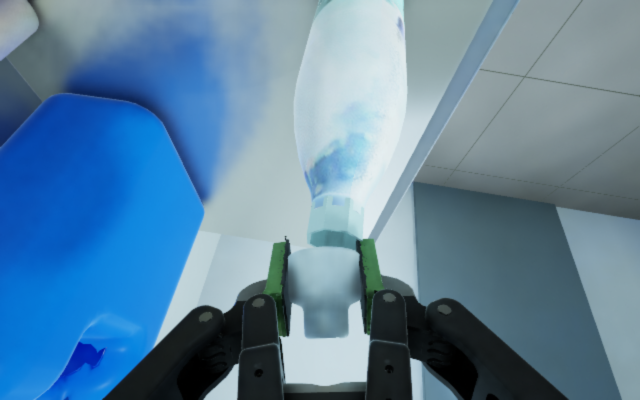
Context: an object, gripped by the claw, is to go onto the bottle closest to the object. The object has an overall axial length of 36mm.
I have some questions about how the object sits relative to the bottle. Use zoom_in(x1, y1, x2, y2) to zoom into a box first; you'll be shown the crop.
zoom_in(240, 190, 440, 390)
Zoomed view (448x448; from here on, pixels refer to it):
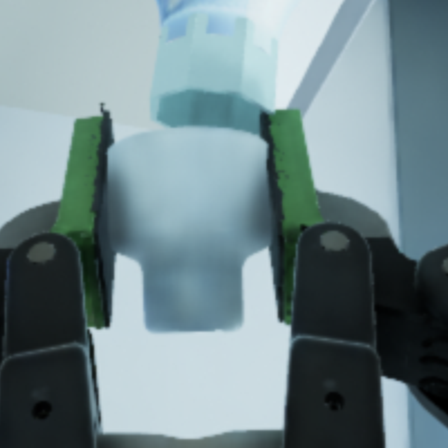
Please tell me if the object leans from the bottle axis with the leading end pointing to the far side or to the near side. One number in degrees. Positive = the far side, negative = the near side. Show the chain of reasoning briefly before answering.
If it were straight, the object would be seen about 67° from end-on
It's seen about 75° from end-on
Its back end leans 75 - 67 = 8° to the far side, so its leading end points to the near side
Answer: -8
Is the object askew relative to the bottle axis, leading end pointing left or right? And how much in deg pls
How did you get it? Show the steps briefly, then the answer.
Leading end at (188,147)
30 mm back along its center line: (193,298)
If it were straight, that would be at (169,294)
The difference has a component of 24.2 px right
At about 5.21 px/mm, that's 24.2 / 5.21 = 4.6 mm
Its back end leans asin(4.6 / 30) = 9° that way, so its leading end points left
Answer: 9° left
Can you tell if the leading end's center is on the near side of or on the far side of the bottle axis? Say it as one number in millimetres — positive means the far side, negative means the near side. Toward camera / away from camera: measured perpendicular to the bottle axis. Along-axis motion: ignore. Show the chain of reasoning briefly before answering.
Leading end at (188,147), bottle at (210,116)
Gap along the axis ≈ 9.3 mm
Pushed straight on, it lands at (193,108)
Its miss has a component of 6.1 px to the near side
Scale that way ≈ 1.97 px/mm
Offset = 6.1 / 1.97 = 3.1 mm
Answer: -3.1
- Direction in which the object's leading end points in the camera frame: [-0.03, -0.91, 0.42]
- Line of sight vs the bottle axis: 64°
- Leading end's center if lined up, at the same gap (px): (205,155)
